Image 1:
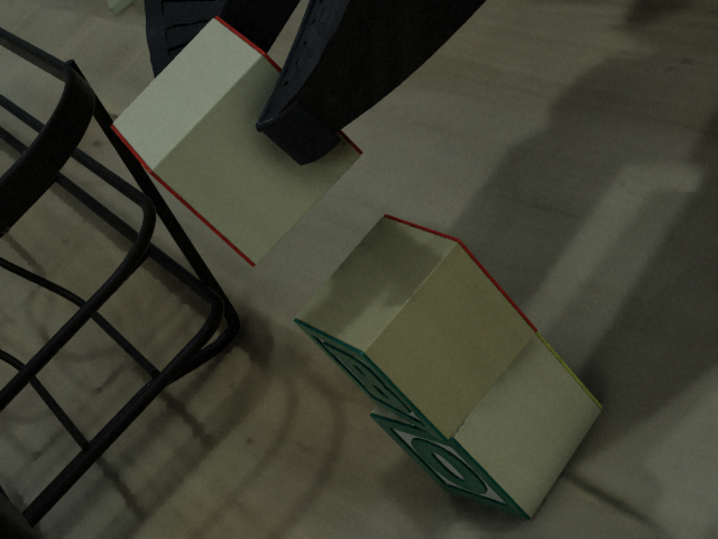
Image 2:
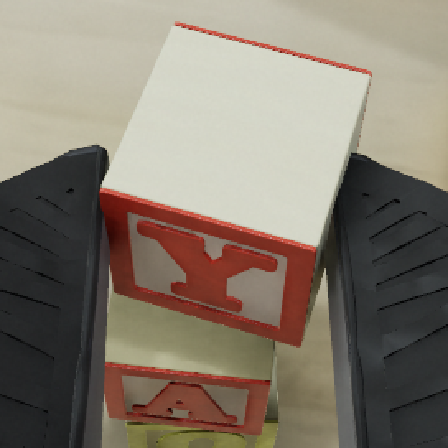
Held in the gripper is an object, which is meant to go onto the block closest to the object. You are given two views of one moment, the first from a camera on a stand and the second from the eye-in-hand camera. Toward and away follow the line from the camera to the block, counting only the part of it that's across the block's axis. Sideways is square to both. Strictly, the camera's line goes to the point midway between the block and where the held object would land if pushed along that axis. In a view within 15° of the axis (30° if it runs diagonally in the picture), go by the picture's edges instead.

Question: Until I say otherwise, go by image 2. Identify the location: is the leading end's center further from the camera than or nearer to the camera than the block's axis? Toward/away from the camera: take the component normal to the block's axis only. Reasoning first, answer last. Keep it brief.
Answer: Image 2: leading end at (235, 236), block at (195, 293)
Image 1: leading end at (283, 186), block at (373, 280)
Let g be the gap along the axis, d the offset away from image 2's camera, and s the offset to the right in image 2
s ≈ 6.1 mm
In image 2 it looks 8.8 mm out along the axis: 0.4 g + 0.92 d - 0.03 s = 8.8
In image 1 it looks 25.6 mm out along the axis: 0.86 g - 0.15 d + 0.48 s = 25.6
Solving: g = 26.1 mm, d = -1.6 mm
Answer: Nearer
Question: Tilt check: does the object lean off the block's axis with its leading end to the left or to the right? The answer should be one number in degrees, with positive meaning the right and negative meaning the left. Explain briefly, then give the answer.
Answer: Leading end at (235, 236)
20 mm back along its center line: (238, 165)
If it were straight, that would be at (241, 173)
The difference has a component of 3.0 px to the left
At about 7.15 px/mm, that's 3.0 / 7.15 = 0.4 mm
Its rear end leans asin(0.4 / 20) = 1° that way, so its leading end points to the right
Answer: 1
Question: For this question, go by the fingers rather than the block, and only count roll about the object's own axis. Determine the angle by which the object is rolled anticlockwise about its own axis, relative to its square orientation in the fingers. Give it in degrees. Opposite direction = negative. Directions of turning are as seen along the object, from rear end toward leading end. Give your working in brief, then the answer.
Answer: Across its leading end, its midline runs from (147, 211) to (327, 262)
Square in the fingers, that would run from (141, 236) to (330, 235)
So it's rolled about 18° clockwise
Answer: -18
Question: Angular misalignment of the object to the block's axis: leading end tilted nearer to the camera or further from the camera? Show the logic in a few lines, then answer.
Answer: If it were straight, the object would be seen about 26° from end-on
It's seen about 30° from end-on
Its rear end leans 30 - 26 = 4° further from the camera, so its leading end points nearer to the camera
Answer: Nearer
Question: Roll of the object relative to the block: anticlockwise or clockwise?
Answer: Clockwise
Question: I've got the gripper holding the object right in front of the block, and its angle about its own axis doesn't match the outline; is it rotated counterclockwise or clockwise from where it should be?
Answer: It's rotated 11° clockwise from where it should be.
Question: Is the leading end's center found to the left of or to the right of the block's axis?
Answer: Right
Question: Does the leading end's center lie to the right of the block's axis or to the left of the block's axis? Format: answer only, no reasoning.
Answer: Right
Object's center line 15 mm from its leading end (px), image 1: (233, 138)
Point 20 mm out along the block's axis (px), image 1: (313, 215)
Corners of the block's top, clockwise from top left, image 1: (384, 212), (460, 238), (361, 355), (291, 320)
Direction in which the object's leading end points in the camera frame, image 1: [0.61, 0.59, 0.53]
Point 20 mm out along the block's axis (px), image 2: (196, 242)
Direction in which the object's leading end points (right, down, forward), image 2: [-0.01, 0.56, 0.83]
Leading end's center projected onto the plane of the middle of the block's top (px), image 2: (230, 302)
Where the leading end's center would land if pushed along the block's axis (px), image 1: (361, 270)
